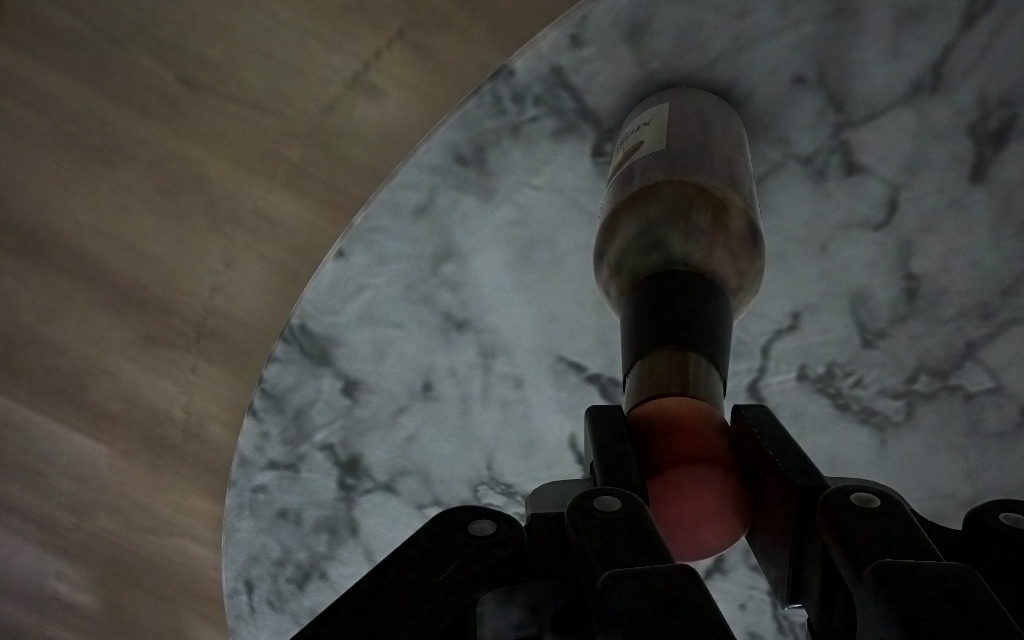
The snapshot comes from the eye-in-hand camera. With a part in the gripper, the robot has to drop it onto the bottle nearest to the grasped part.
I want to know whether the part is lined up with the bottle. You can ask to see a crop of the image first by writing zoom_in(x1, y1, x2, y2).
zoom_in(590, 360, 770, 540)
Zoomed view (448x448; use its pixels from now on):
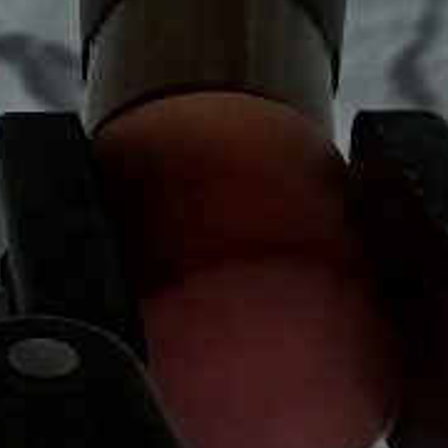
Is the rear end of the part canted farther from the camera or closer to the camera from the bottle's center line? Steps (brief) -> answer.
If it were straight, the part would be seen about 39° from end-on
It's seen about 38° from end-on
Its rear end leans 39 - 38 = 1° closer to the camera, so its leading end points farther from the camera
So: closer
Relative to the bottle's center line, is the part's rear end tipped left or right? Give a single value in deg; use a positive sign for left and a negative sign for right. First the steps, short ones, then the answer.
Leading end at [199, 220]
10 mm back along its center line: [220, 300]
If it were straight, that would be at [197, 303]
The difference has a component of 23.4 px right
At about 13.33 px/mm, that's 23.4 / 13.33 = 1.8 mm
Its rear end leans asin(1.8 / 10) = 10° that way, so its leading end points left
So: -10
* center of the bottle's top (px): [205, 188]
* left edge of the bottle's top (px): [74, 181]
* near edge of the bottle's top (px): [208, 82]
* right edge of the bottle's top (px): [339, 195]
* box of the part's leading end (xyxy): [45, 90, 355, 341]
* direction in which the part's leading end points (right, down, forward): [0.01, -0.47, 0.88]
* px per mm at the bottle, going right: 12.4
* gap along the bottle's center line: 4.3 mm
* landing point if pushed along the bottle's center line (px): [200, 187]
